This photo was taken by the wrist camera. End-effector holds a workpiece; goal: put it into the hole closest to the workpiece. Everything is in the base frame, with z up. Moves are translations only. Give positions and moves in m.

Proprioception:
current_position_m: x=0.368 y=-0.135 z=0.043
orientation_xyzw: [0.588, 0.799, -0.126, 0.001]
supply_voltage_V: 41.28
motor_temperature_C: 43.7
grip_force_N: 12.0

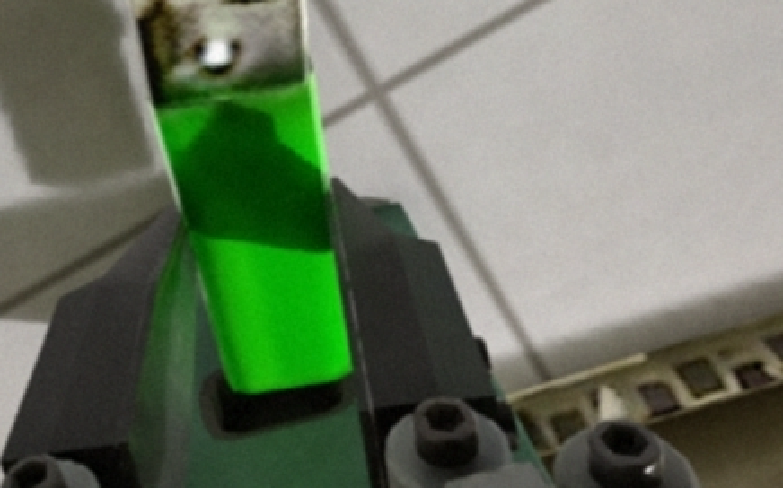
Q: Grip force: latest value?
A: 12.0 N

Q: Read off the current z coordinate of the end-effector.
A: 0.043
